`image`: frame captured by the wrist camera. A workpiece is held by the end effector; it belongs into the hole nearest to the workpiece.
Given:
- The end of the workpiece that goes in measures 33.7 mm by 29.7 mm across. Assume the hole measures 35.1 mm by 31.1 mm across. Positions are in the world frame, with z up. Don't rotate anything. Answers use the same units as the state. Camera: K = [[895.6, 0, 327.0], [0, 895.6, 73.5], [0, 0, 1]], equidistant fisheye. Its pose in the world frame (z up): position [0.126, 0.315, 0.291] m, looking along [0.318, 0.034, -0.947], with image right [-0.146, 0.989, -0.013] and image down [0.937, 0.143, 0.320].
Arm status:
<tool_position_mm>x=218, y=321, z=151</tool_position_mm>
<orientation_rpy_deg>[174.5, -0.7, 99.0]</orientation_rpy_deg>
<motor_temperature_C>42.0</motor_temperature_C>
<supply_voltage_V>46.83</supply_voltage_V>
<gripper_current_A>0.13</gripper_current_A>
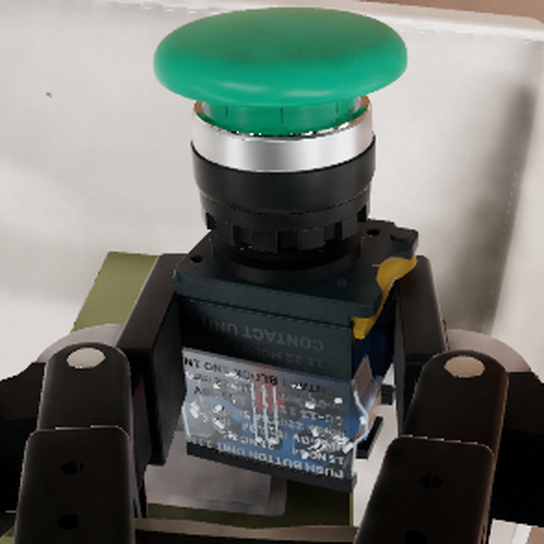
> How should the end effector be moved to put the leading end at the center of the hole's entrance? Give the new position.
x=225, y=300, z=151
